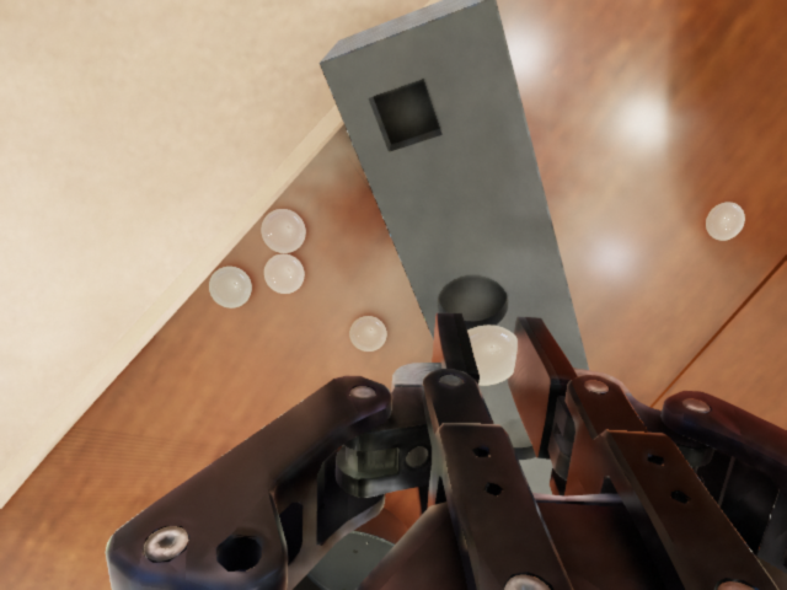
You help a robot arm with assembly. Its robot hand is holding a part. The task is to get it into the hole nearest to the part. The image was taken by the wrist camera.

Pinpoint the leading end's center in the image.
[484, 345]

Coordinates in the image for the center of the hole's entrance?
[472, 304]

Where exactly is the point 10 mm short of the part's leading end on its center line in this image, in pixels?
[488, 370]

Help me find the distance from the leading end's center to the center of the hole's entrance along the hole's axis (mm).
23.7 mm

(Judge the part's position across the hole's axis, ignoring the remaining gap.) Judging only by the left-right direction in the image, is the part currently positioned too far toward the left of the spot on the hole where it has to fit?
No

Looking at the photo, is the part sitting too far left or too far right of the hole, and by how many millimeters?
Too far right, 3.2 mm

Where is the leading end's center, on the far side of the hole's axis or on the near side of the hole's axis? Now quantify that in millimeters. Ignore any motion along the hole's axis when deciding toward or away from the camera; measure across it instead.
near side, 2.3 mm

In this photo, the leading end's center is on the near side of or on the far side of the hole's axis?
near side

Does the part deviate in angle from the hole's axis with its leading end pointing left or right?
left
